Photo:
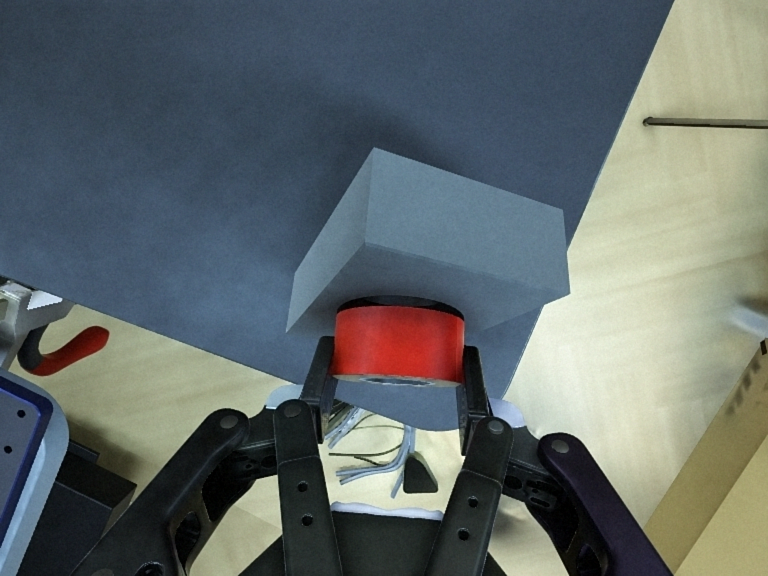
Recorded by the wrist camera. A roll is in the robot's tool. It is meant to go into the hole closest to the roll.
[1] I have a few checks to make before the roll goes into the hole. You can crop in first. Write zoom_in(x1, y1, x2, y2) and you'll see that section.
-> zoom_in(220, 190, 500, 470)
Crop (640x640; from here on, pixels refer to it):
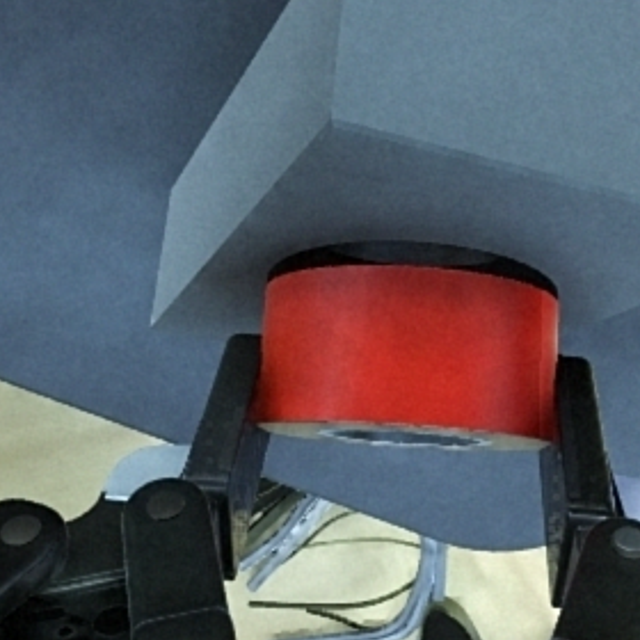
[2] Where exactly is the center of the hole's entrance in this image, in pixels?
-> (411, 292)
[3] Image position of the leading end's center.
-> (411, 298)
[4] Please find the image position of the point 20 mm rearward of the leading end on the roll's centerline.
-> (405, 411)
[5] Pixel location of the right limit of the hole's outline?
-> (556, 301)
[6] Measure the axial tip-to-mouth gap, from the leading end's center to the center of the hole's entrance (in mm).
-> 2.7 mm
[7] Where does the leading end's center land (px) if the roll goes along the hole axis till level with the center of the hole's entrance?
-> (412, 283)
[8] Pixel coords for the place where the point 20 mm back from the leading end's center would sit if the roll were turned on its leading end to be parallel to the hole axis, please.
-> (405, 409)
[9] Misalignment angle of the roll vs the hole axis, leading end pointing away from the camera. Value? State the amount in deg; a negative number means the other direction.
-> -6
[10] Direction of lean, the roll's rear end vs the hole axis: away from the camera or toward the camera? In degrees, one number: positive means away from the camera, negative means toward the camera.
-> +6
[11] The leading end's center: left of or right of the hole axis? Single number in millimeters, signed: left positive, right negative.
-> 0.0
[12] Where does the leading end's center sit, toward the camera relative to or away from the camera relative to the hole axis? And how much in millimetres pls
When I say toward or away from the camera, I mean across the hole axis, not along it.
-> Toward, 5.2 mm
